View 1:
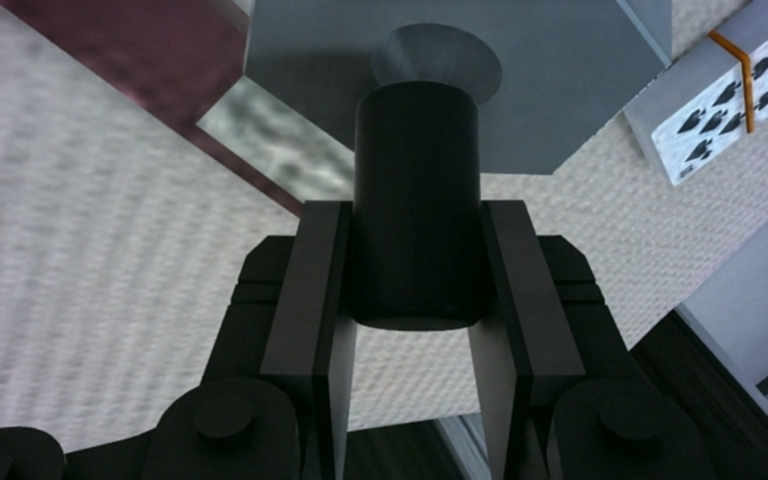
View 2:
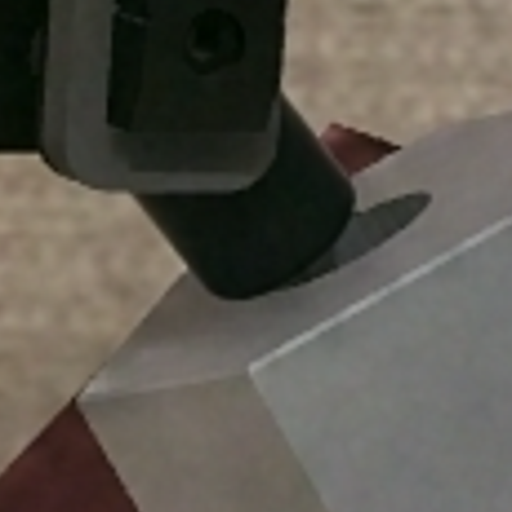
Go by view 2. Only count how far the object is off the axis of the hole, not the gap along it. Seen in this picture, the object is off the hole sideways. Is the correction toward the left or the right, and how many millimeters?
Toward the right, 5.2 mm

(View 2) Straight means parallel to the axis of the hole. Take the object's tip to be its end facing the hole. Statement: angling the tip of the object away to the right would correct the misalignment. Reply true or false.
false

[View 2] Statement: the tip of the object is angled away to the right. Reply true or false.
true

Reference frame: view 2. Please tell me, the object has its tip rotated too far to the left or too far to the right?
Too far to the right.

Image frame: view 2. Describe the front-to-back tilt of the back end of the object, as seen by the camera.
Leaning toward the camera
